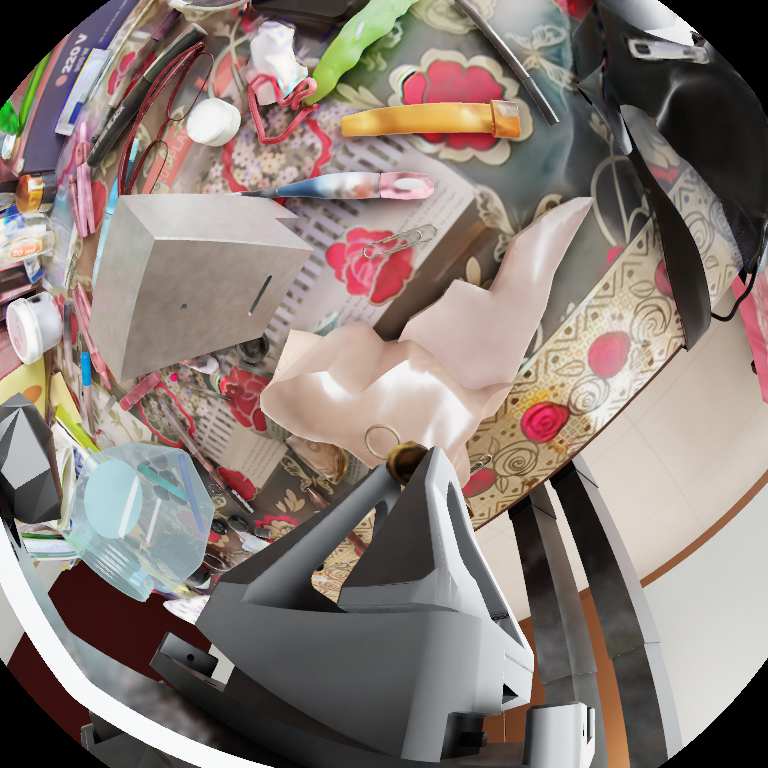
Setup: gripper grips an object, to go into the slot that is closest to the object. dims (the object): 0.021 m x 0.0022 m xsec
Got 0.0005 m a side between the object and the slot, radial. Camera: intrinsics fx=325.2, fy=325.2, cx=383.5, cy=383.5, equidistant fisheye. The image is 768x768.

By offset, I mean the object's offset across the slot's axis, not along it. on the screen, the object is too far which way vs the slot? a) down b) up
a
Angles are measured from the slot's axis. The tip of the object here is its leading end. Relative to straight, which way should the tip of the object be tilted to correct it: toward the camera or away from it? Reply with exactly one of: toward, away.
toward
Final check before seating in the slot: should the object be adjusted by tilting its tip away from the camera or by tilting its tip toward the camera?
It should be adjusted by tilting its tip 3.3° toward the camera.
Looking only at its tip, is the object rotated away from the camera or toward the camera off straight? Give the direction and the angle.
Away from the camera, 3.3°
